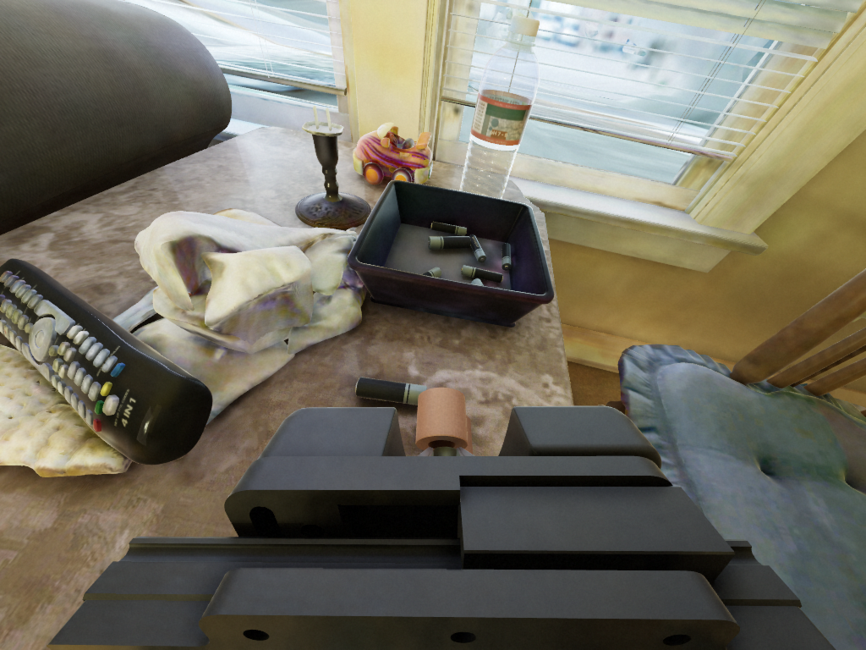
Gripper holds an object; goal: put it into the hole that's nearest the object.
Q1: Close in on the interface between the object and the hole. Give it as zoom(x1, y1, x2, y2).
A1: zoom(410, 410, 510, 510)
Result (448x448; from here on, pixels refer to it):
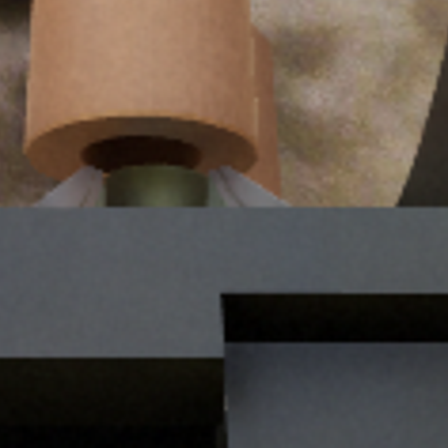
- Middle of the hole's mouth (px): [141, 157]
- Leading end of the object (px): [156, 172]
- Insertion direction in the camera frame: [0.02, -0.75, 0.66]
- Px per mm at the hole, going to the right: 8.0
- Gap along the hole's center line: 1.2 mm
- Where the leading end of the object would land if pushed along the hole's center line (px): [156, 162]

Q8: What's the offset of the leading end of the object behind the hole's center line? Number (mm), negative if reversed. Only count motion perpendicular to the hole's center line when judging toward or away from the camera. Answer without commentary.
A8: 1.9

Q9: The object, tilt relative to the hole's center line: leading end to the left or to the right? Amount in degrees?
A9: Right, 0.1°

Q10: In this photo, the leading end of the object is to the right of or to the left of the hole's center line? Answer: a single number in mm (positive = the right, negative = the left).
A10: 1.8
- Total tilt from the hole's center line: 0.6°
